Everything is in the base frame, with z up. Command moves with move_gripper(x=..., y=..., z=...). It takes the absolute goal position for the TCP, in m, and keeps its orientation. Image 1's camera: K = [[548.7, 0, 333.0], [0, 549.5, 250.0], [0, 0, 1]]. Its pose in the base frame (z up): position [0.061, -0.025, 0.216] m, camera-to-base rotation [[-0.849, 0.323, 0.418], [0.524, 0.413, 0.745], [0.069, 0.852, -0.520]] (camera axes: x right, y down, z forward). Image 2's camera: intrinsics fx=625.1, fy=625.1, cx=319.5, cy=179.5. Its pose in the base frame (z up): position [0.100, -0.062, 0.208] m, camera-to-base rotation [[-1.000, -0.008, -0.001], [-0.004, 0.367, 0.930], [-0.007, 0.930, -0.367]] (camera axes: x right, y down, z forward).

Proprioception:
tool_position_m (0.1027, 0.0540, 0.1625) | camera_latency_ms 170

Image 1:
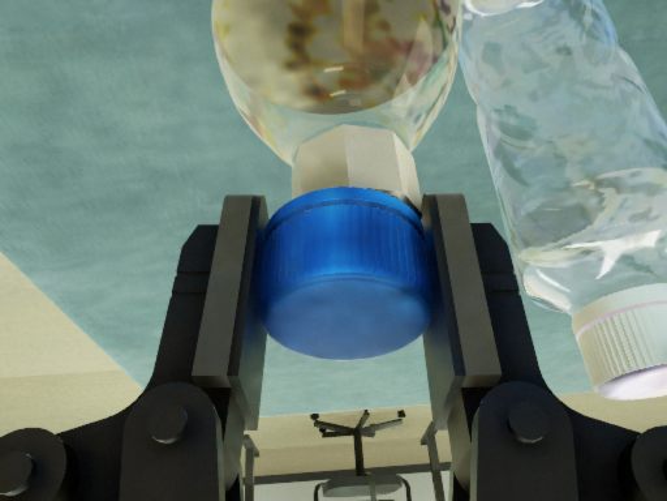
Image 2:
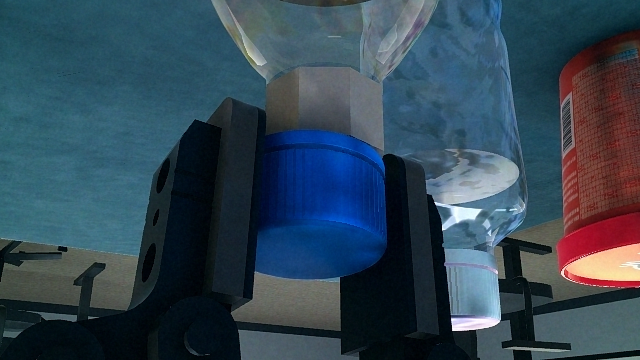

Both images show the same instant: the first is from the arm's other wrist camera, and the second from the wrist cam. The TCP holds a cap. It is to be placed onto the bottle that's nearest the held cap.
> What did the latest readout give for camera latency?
170 ms

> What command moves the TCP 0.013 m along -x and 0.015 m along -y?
move_gripper(x=0.0897, y=0.0390, z=0.1625)
